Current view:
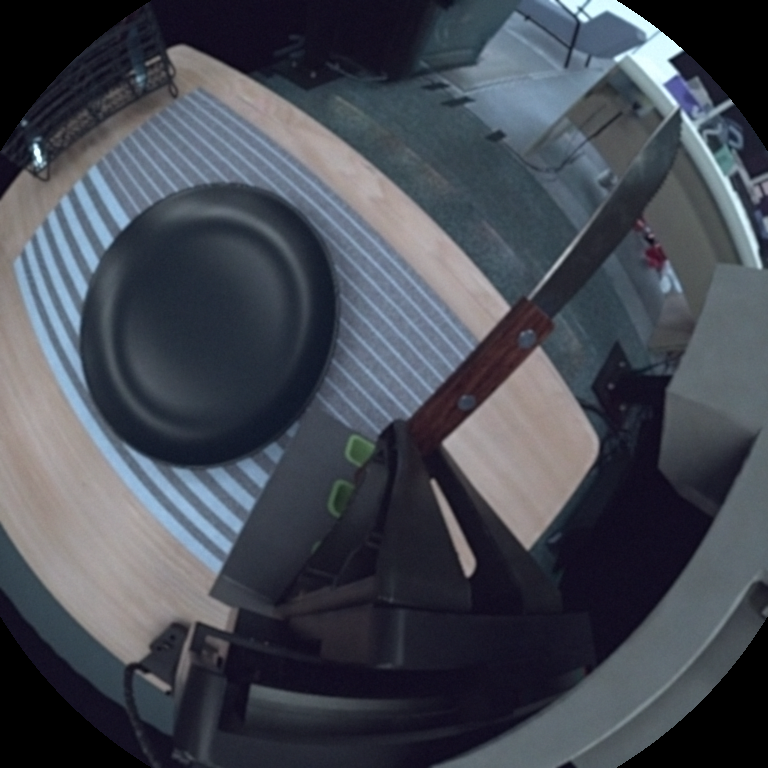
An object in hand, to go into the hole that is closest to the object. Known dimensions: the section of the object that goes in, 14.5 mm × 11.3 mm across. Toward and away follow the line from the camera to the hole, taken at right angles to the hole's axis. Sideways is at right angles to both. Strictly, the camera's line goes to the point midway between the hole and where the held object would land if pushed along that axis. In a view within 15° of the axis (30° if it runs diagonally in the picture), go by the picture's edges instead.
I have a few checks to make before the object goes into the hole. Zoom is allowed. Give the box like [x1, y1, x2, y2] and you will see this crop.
[310, 370, 490, 550]
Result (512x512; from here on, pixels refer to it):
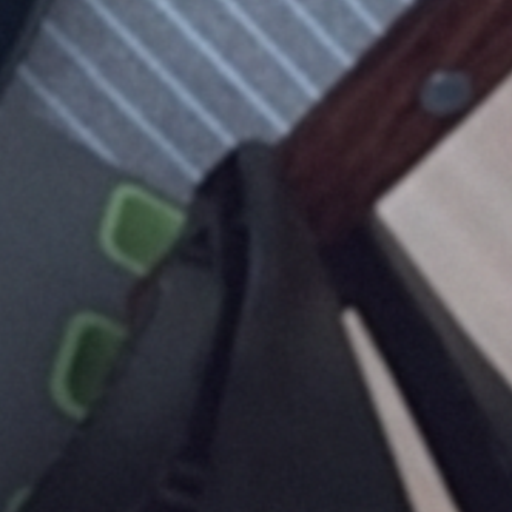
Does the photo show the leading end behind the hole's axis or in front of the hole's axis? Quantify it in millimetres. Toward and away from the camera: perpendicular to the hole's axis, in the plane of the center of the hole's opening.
behind, 7.0 mm
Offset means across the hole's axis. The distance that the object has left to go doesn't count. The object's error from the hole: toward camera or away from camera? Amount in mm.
Away from camera, 7.0 mm.
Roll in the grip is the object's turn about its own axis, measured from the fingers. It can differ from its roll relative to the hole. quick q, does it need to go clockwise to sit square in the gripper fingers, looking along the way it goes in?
yes
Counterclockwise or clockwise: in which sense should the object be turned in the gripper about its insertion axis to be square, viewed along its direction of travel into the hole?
Clockwise
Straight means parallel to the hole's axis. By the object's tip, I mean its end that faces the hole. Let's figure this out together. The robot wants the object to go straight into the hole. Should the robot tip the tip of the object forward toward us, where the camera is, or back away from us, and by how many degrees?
Forward toward us, 4 degrees.
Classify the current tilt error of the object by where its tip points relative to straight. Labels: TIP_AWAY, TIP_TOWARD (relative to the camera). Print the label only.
TIP_AWAY
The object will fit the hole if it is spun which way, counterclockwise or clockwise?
clockwise
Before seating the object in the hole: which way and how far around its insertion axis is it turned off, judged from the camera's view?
counterclockwise 13°
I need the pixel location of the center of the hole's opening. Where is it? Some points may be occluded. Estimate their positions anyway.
x=129, y=385
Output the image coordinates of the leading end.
x=161, y=329
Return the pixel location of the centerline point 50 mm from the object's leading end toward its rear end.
x=368, y=134
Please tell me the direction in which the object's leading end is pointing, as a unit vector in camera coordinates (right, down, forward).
[-0.54, 0.67, 0.52]
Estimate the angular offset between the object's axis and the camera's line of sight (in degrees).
43°
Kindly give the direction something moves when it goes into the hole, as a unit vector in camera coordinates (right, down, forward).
[-0.54, 0.71, 0.45]
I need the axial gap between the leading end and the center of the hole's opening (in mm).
6.5 mm
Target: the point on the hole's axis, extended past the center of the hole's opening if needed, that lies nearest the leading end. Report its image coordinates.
x=151, y=364
